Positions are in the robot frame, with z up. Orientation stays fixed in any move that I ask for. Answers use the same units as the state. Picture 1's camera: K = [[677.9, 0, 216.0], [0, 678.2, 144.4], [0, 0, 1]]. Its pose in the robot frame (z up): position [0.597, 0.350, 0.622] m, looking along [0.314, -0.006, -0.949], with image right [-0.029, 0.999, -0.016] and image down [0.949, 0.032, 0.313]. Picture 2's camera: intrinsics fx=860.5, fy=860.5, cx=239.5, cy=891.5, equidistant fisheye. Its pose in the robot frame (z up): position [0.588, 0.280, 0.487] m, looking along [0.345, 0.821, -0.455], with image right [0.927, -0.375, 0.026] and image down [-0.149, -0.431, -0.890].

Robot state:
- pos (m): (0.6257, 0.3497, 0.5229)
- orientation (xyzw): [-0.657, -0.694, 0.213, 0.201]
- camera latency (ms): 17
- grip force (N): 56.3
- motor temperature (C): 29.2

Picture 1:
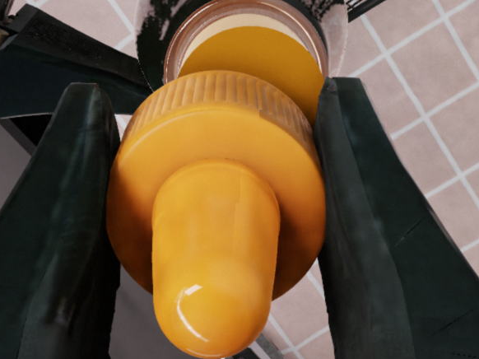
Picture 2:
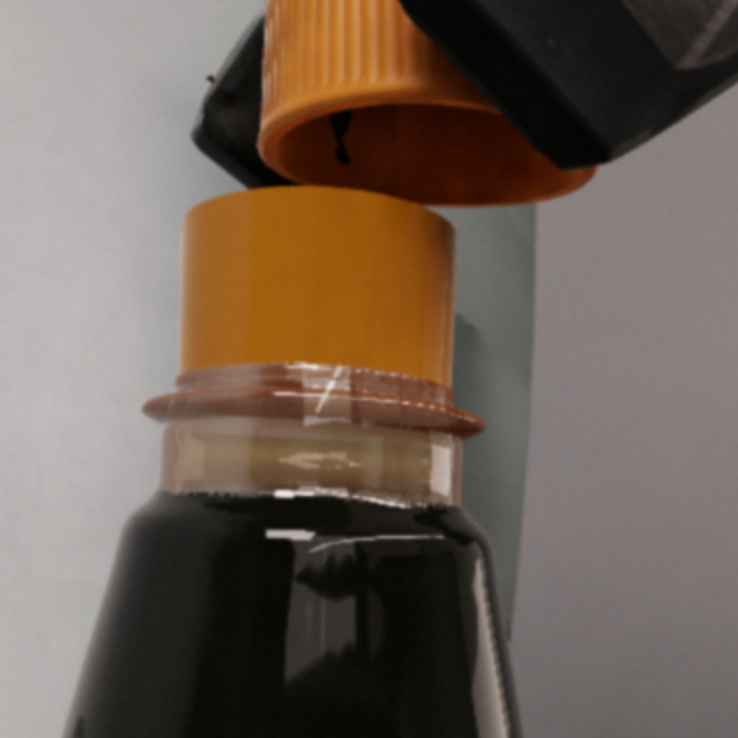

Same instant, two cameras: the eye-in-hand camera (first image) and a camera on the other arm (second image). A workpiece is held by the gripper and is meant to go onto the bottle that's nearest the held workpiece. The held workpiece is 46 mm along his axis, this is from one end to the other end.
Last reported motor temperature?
29.2 C
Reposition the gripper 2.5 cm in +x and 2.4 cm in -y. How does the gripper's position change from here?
(0.0250, -0.0240, 0.0000)
